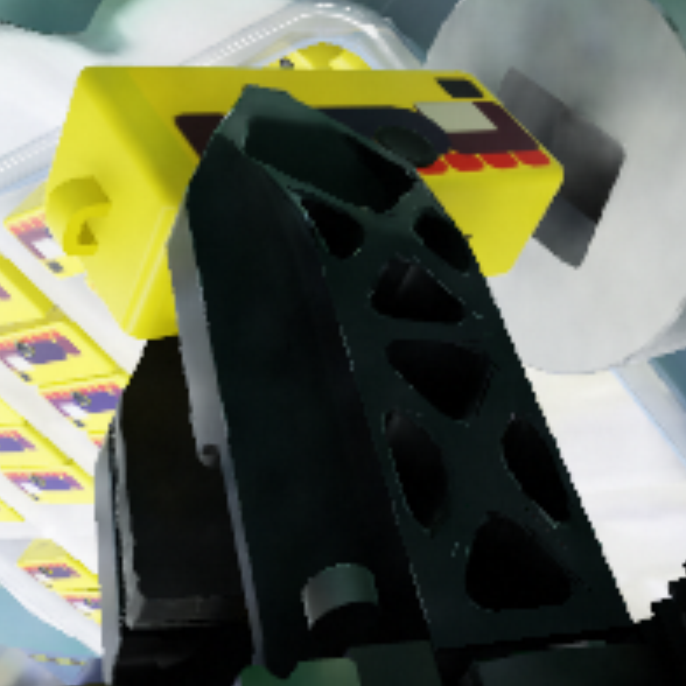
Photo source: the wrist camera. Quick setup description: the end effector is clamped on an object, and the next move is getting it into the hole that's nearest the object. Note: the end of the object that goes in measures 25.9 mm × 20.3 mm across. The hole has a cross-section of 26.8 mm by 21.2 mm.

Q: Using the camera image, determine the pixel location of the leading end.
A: x=492, y=171
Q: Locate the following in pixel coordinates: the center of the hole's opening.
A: x=542, y=167
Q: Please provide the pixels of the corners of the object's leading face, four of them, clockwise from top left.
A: x=471, y=68, x=573, y=172, x=514, y=275, x=421, y=170
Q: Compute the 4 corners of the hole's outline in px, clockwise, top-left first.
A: x=508, y=63, x=628, y=149, x=577, y=275, x=467, y=183
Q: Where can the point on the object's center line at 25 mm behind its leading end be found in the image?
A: x=360, y=181
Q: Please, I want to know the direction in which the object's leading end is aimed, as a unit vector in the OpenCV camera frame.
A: [0.65, -0.08, 0.76]
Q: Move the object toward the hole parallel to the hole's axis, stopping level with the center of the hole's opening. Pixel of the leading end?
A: x=512, y=169
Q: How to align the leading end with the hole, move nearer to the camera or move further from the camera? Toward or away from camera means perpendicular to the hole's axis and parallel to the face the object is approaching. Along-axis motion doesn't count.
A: Nearer
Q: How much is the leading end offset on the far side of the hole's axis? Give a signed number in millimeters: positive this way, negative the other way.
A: 6.5
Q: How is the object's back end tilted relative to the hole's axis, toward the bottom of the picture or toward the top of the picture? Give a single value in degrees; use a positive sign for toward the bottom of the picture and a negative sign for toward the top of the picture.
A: 0
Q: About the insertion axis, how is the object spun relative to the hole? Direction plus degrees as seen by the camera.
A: CW 9°
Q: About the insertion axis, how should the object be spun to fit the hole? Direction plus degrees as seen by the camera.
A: CCW 9°
